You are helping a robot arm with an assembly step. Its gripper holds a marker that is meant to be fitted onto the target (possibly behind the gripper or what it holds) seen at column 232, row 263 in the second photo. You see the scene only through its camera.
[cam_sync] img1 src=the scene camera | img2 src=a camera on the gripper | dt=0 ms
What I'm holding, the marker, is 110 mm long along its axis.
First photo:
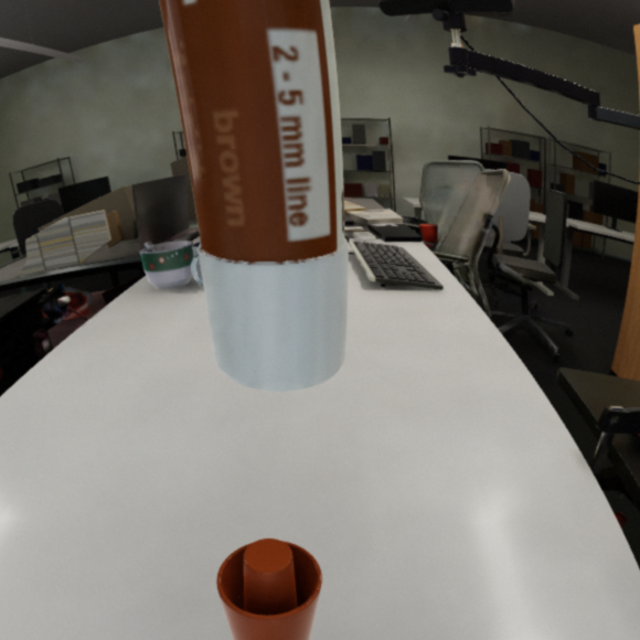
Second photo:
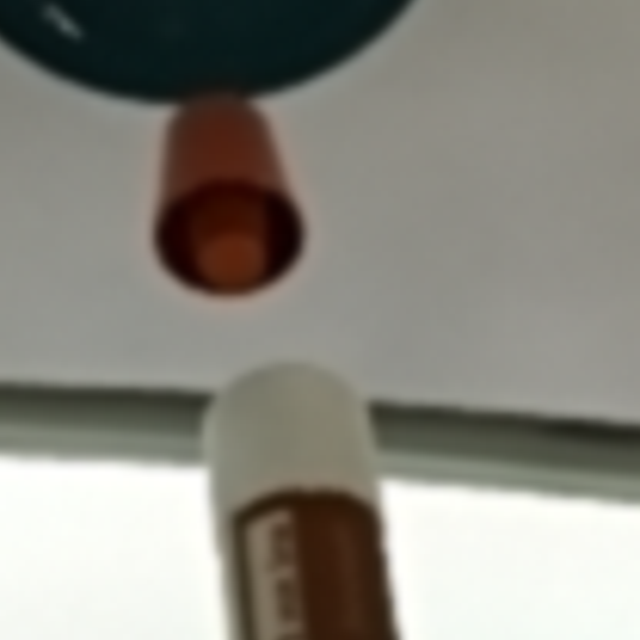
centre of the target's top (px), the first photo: (268, 554)
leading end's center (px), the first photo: (279, 357)
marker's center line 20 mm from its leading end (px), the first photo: (271, 214)
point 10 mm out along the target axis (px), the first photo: (265, 509)
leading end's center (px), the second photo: (284, 416)
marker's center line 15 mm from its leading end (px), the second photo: (299, 526)
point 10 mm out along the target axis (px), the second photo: (238, 313)
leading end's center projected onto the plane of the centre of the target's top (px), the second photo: (260, 236)
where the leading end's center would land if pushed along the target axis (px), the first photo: (287, 537)

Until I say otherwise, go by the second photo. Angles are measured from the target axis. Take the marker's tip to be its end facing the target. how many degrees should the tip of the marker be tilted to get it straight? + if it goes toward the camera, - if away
-8°

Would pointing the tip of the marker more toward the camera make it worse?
Yes

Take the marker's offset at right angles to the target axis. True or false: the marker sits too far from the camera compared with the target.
False

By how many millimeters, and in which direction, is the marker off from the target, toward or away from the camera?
4 mm toward the camera

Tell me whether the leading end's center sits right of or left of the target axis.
right
